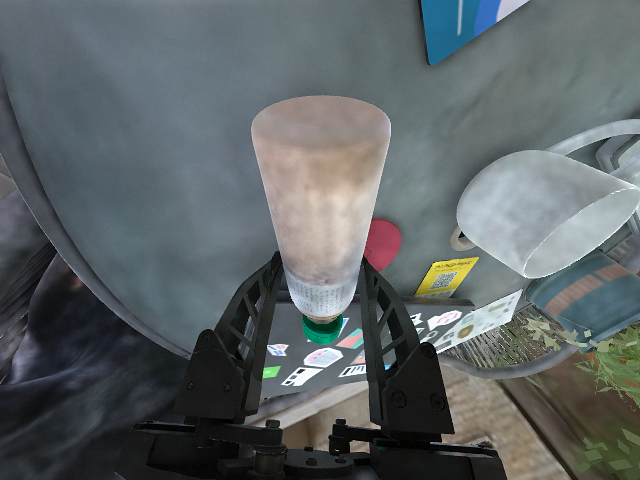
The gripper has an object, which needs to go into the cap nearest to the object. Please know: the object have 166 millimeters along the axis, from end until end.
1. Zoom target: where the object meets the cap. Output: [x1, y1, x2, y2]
[170, 130, 380, 340]
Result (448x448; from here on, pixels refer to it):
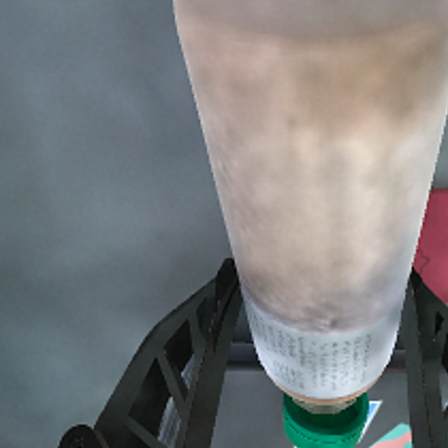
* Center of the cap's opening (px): (326, 398)
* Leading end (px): (324, 375)
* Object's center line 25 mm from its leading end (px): (324, 348)
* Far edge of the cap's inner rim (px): (330, 371)
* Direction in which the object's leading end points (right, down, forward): [0.01, 0.65, 0.76]
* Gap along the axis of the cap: 19.6 mm
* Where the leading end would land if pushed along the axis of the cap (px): (319, 405)
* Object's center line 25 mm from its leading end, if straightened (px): (330, 332)
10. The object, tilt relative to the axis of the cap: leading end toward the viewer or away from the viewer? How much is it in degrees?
Away, 20°
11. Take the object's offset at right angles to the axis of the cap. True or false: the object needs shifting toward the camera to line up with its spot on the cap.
False
